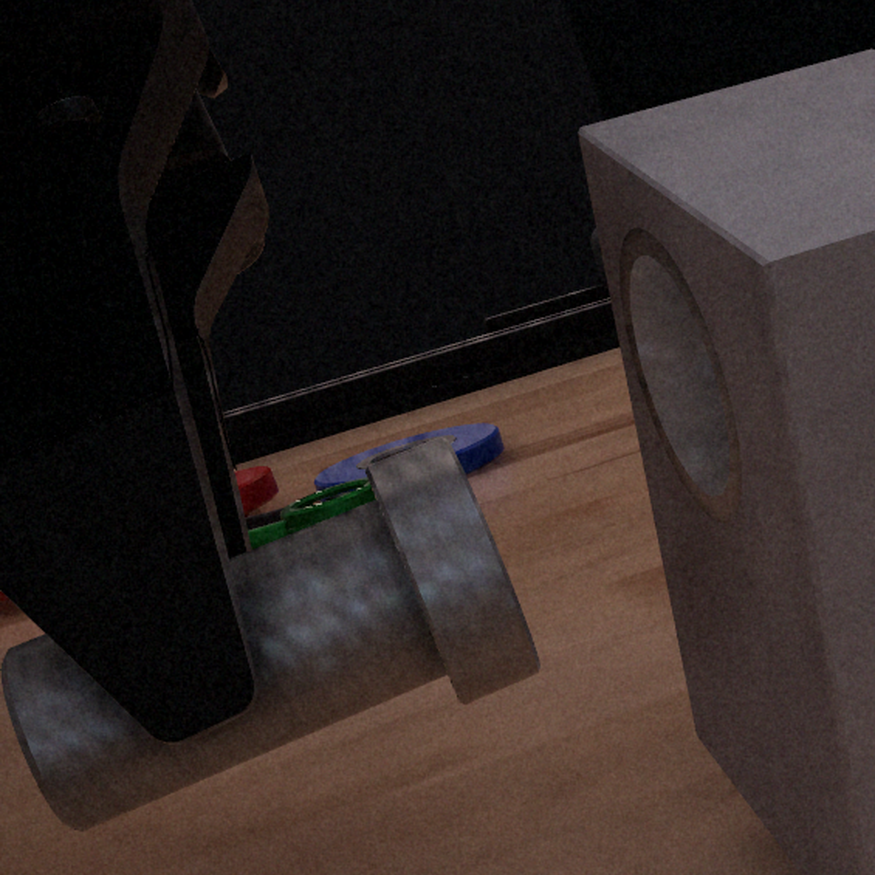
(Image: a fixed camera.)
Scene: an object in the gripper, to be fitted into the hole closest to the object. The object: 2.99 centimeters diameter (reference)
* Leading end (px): (492, 553)
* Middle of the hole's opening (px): (677, 376)
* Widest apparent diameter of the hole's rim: 252 px
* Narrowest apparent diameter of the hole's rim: 67 px
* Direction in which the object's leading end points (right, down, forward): [0.90, -0.37, 0.22]
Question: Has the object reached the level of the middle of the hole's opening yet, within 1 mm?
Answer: No
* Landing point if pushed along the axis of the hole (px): (728, 473)
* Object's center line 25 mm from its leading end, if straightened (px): (283, 624)
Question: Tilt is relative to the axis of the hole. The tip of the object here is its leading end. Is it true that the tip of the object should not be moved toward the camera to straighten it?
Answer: Yes
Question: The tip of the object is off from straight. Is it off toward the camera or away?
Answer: toward
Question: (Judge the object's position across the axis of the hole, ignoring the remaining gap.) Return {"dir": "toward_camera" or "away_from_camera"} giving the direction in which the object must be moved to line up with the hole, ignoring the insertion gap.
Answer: {"dir": "away_from_camera"}
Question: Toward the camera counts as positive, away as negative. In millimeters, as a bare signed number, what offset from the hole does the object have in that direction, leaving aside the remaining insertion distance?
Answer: 8.3
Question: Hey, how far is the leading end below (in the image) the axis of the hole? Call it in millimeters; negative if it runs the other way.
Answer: 13.4
